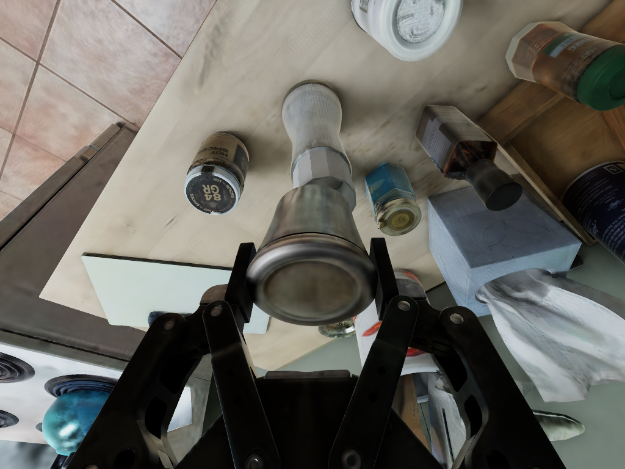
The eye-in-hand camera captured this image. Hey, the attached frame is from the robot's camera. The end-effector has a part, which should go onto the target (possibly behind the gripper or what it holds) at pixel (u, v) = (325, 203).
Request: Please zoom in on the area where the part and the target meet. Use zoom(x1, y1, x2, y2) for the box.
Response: zoom(170, 140, 390, 360)
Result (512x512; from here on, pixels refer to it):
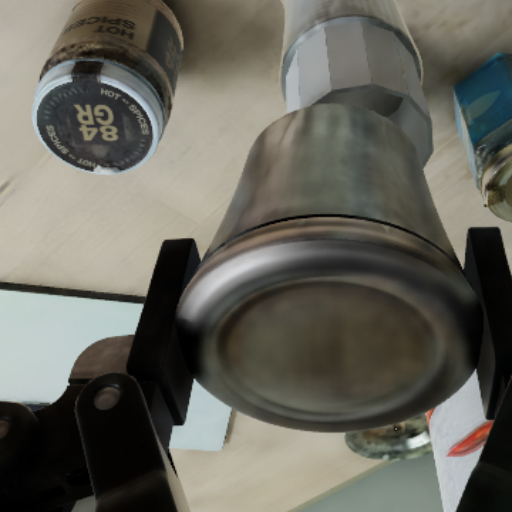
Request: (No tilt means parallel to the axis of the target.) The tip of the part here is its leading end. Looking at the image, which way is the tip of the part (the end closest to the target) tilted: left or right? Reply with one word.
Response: right
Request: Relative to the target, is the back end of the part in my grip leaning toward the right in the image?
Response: No
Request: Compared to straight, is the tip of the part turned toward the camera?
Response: No
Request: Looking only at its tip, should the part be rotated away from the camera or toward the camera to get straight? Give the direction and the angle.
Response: Toward the camera, 2°
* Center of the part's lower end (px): x=333, y=177
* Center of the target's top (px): x=361, y=147
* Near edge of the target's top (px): x=354, y=84
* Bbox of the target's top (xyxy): [287, 84, 433, 203]
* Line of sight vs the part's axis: 38°
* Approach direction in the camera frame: [-0.06, -0.68, 0.73]
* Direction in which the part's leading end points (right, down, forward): [0.02, -0.66, 0.75]
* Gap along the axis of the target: 14.1 mm
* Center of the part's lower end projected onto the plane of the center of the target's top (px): x=330, y=147
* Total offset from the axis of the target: 9.0 mm
